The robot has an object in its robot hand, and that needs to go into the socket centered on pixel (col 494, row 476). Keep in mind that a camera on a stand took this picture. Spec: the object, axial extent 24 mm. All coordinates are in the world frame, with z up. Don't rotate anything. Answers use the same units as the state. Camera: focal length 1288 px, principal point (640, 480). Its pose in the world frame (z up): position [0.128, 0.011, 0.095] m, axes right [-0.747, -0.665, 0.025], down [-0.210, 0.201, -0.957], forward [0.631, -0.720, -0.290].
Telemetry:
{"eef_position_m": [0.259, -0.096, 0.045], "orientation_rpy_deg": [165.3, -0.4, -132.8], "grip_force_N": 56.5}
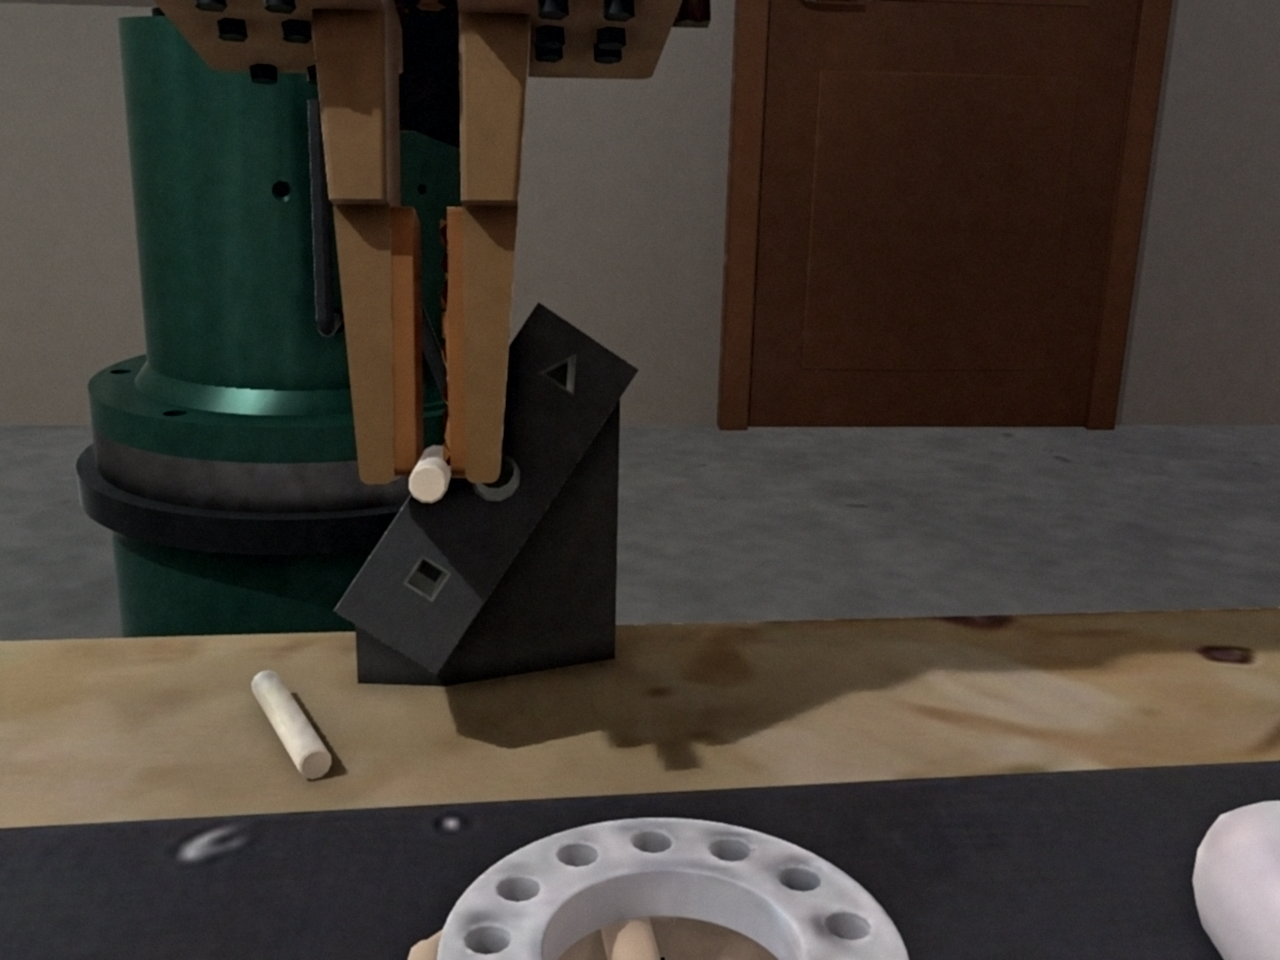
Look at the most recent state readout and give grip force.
56.5 N
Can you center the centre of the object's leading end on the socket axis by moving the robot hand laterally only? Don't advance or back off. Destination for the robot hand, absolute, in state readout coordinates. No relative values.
[0.253, -0.102, 0.043]
